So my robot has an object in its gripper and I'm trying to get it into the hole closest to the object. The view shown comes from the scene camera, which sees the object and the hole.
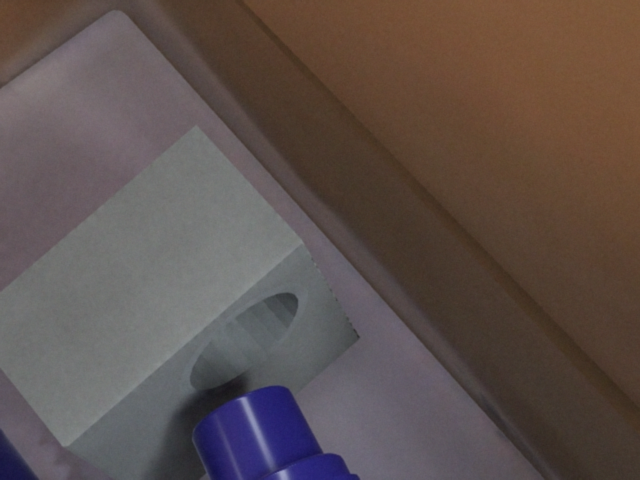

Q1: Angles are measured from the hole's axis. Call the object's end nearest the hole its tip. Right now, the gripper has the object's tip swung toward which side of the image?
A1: Right
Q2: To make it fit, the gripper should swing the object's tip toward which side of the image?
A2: Left
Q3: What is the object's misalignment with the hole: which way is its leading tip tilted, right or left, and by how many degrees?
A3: Right, 14 degrees
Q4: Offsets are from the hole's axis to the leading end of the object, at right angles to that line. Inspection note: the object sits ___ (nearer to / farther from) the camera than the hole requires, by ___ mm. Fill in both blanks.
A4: Farther from, 2 mm
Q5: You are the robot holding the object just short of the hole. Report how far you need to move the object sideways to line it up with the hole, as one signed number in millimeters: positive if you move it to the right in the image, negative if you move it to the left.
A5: +11 mm
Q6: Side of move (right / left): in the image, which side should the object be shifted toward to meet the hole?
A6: Right
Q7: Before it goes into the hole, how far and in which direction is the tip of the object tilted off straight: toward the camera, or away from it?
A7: 3° toward the camera
